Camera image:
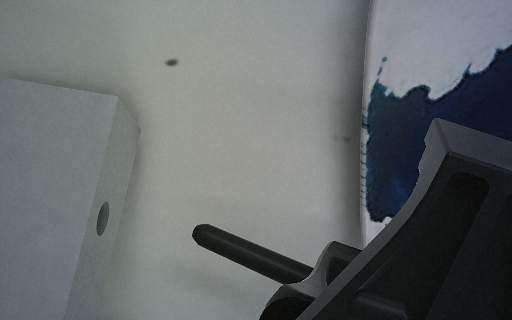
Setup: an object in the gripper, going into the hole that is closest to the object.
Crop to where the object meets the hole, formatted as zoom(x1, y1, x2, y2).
zoom(40, 50, 310, 320)
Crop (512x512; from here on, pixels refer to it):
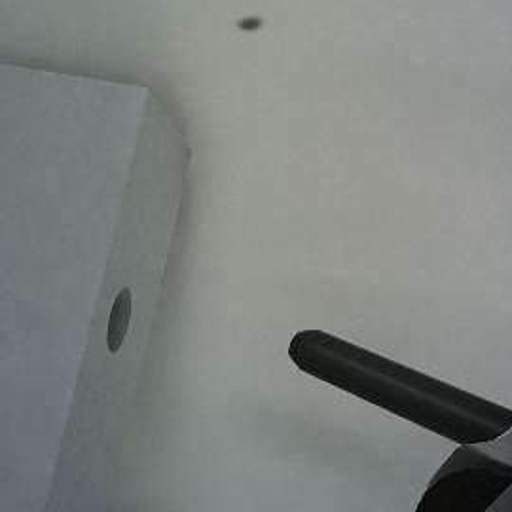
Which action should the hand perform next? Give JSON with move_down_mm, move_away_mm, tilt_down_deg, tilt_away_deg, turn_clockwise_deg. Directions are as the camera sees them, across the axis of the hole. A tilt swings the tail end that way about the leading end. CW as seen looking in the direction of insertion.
{"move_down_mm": 1.6, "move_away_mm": 0.1, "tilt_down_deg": -13, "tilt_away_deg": 5, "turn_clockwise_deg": 0}
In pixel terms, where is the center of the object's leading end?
(291, 341)
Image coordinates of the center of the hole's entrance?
(119, 320)
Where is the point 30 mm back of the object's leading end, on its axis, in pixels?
(437, 406)
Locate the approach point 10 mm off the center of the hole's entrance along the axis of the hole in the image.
(170, 329)
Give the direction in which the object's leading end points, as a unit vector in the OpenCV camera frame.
[-0.91, -0.37, 0.18]
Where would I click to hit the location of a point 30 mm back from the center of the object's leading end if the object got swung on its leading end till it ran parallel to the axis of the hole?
(449, 369)
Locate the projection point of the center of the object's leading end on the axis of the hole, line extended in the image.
(289, 350)
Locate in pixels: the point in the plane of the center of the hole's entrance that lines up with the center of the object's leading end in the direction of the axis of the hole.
(121, 311)
